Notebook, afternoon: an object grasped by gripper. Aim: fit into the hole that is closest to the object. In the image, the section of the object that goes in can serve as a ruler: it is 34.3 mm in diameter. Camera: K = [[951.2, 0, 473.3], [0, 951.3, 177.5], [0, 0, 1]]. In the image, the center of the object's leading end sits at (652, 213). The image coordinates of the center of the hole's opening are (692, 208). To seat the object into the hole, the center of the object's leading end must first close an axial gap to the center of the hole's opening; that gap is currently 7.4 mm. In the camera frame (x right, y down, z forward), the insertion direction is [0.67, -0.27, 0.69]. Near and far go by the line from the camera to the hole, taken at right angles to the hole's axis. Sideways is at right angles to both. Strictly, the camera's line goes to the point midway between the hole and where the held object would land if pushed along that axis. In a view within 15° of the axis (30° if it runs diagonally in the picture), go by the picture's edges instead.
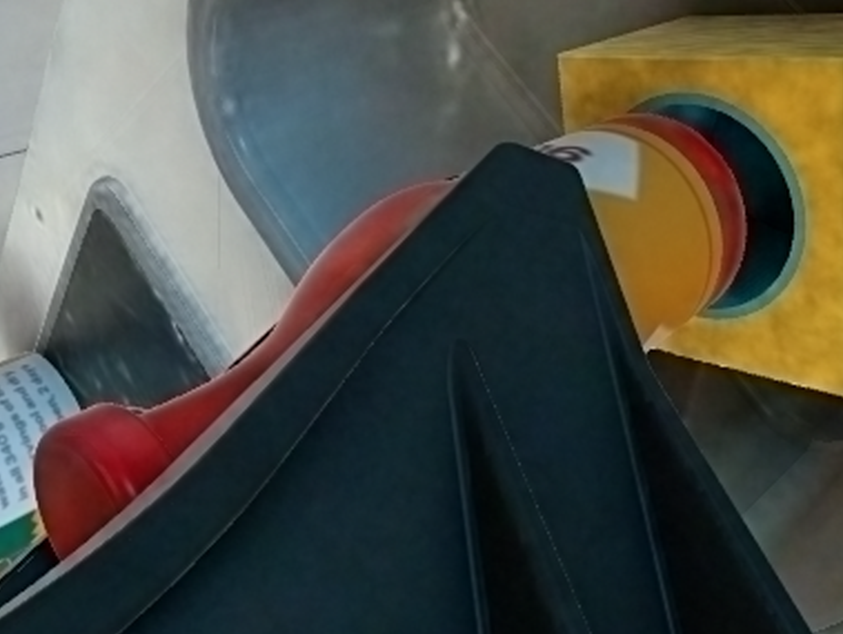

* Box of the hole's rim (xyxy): [603, 103, 794, 308]
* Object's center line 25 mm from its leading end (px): (568, 259)
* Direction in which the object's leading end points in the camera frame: [0.62, -0.23, 0.75]
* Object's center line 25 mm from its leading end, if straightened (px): (559, 263)
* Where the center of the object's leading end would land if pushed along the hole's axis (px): (675, 200)
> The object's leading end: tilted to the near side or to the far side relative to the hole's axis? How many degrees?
5° to the far side
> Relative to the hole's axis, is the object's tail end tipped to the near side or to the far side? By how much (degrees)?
5° to the near side
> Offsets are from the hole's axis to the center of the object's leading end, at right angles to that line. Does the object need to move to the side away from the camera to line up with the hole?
No
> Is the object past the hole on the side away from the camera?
Yes
